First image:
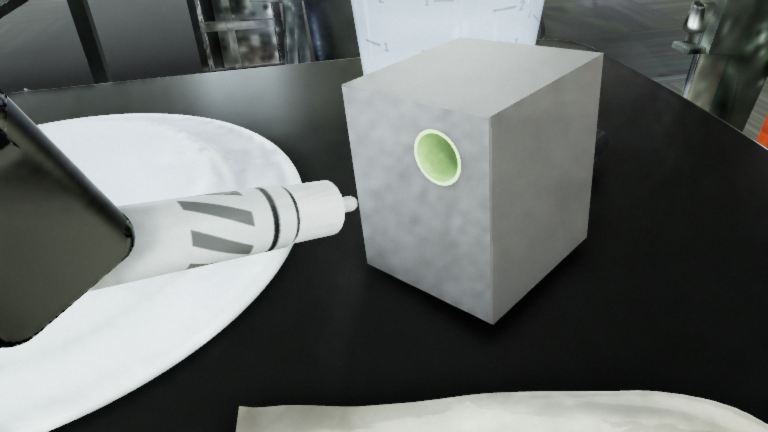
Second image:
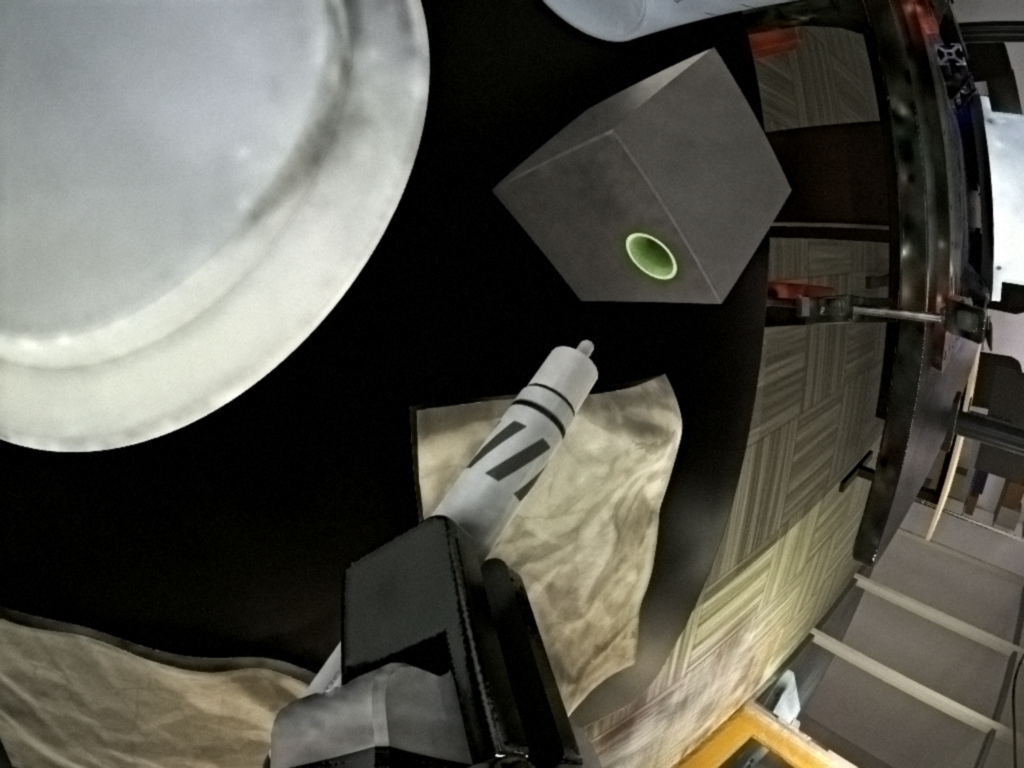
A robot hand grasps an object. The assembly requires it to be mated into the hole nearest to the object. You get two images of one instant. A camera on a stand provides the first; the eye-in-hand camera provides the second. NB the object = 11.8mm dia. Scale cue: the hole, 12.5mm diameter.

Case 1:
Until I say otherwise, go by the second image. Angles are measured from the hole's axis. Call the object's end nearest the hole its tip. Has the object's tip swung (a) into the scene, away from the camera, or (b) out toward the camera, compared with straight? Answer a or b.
a

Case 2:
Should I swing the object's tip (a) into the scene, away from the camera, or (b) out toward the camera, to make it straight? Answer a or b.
b

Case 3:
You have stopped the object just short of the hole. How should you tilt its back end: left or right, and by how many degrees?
Left, 5°

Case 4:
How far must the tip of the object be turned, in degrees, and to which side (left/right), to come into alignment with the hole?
5 degrees, right

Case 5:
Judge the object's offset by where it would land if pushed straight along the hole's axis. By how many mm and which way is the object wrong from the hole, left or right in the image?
1.6 mm right
